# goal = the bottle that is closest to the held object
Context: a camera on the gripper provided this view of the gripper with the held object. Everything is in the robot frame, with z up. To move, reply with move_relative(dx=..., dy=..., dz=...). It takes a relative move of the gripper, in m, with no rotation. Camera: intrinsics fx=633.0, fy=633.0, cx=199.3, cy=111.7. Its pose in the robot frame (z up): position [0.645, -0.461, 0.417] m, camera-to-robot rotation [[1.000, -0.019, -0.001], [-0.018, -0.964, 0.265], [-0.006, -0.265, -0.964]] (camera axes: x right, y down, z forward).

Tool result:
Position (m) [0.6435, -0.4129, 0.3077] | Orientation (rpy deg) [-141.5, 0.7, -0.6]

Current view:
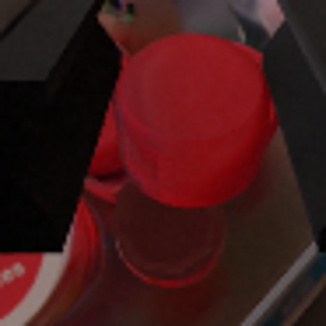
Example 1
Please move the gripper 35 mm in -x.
move_relative(dx=-0.0350, dy=0.0000, dz=0.0000)
